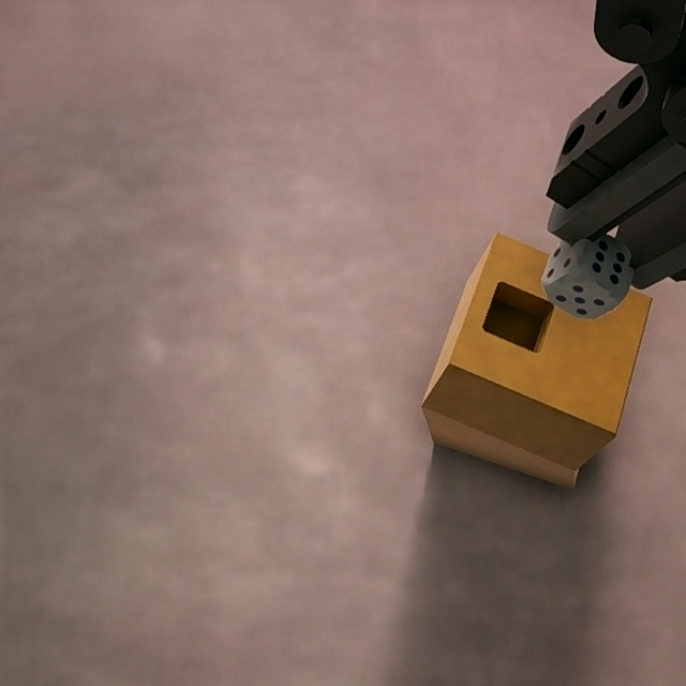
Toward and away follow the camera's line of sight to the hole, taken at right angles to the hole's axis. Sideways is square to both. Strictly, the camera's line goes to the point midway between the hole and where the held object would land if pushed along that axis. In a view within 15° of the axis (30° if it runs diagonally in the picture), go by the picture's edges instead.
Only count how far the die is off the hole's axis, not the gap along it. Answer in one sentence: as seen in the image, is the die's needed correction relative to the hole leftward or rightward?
Its needed correction is leftward.

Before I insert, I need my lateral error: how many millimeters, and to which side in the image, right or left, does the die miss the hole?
4.2 mm, right

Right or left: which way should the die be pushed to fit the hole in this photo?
It should be pushed to the left.

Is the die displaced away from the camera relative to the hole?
No

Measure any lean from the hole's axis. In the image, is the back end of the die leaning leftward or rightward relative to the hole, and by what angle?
Rightward, 15.2°
